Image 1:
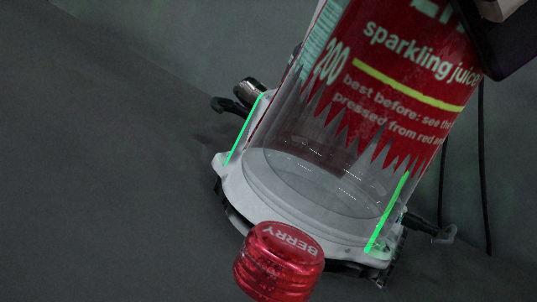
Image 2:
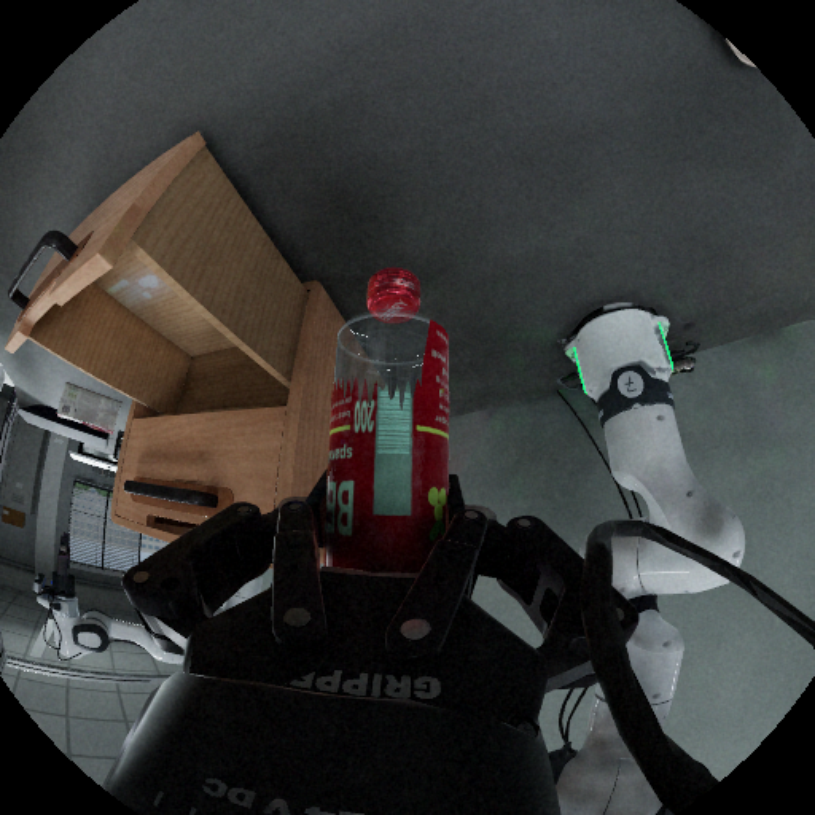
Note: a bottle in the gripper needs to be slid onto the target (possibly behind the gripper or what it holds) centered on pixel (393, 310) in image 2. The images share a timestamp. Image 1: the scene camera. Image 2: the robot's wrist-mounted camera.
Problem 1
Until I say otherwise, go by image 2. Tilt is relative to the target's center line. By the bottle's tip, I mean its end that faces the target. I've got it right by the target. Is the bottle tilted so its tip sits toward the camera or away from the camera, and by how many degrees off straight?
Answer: Tip toward the camera, 5°

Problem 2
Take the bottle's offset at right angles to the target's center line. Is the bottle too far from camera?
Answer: Yes

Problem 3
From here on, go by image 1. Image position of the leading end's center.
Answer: (309, 203)

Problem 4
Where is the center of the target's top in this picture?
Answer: (290, 239)

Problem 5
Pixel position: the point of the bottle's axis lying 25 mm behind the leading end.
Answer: (346, 139)

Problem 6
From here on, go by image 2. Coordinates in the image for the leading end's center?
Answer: (392, 334)

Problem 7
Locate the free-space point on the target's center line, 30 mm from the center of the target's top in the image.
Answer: (390, 361)

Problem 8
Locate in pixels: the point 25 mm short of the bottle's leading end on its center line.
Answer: (390, 381)

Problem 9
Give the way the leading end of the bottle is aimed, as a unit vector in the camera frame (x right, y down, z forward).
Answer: [0.02, -0.96, 0.29]

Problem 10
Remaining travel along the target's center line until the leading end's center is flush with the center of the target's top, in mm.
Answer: 14.2 mm

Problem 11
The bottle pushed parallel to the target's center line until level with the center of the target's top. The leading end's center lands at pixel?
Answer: (394, 311)

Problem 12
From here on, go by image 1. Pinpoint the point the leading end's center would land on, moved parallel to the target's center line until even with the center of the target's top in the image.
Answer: (292, 239)
